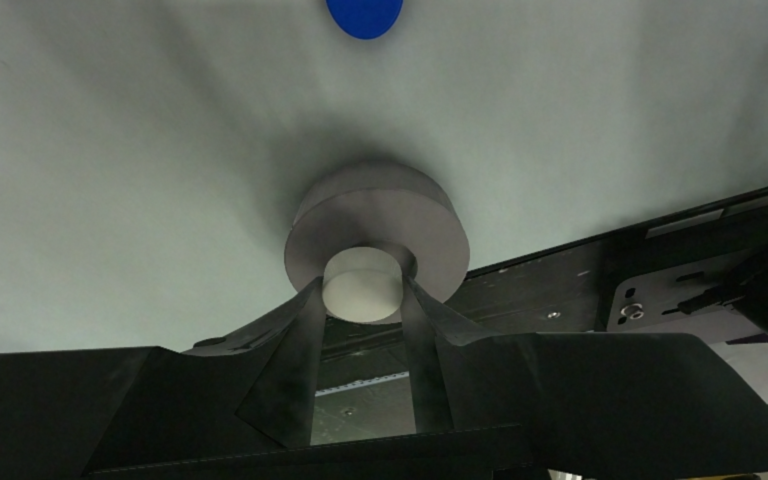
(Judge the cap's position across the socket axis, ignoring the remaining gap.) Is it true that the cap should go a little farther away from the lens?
Yes
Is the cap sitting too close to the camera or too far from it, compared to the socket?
Too close
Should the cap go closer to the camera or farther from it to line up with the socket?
Farther
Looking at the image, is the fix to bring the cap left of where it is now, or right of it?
The fix is to bring it right.
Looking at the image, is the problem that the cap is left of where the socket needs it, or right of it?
It's left of it.
